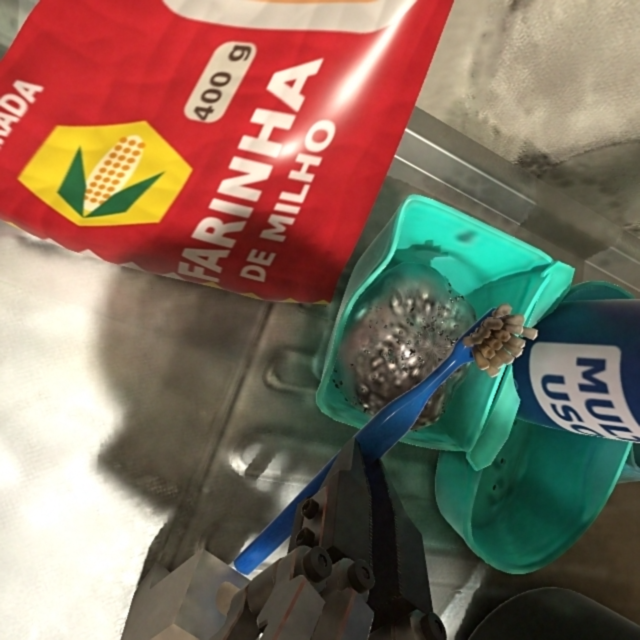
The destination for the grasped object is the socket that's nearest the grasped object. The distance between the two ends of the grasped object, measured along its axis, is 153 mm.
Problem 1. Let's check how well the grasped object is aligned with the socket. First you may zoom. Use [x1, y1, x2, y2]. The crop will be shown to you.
[160, 470, 330, 640]
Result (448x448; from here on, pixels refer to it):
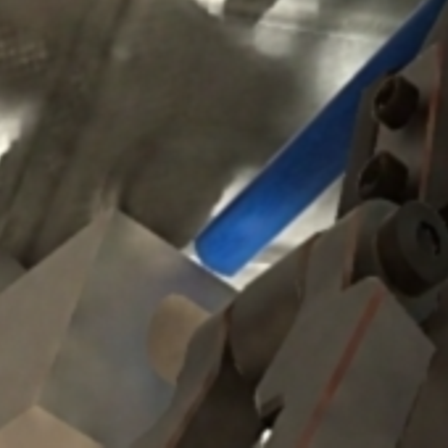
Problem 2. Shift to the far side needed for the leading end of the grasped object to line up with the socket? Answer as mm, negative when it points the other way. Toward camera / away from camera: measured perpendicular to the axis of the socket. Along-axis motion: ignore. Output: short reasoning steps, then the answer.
Leading end at (210, 260), socket at (191, 347)
Gap along the axis ≈ 0.6 mm
Pushed straight in, it lands at (208, 261)
Its miss has a component of 50.2 px to the far side
Scale that way ≈ 5.49 px/mm
Offset = 50.2 / 5.49 = 9.1 mm
Answer: -9.1
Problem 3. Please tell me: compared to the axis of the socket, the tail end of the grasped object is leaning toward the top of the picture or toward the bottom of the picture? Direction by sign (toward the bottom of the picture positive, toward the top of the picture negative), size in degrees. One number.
-7
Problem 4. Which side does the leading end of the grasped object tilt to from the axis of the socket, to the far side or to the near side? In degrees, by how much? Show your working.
If it were straight, the grasped object would be seen about 41° from end-on
It's seen about 50° from end-on
Its tail end leans 50 - 41 = 9° to the far side, so its leading end points to the near side
Answer: near side, 9°
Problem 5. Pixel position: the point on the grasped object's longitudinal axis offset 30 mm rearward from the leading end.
(331, 143)
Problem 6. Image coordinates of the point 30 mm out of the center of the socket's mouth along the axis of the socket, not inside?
(317, 263)
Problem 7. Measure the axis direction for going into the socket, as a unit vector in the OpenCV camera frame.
[-0.67, 0.65, 0.36]
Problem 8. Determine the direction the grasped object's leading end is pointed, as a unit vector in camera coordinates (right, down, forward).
[-0.67, 0.72, 0.18]
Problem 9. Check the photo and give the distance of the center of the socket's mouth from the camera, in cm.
19.7 cm
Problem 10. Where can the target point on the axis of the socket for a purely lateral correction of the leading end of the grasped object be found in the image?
(193, 345)
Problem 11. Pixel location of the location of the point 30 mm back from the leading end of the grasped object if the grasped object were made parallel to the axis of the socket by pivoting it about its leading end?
(329, 176)
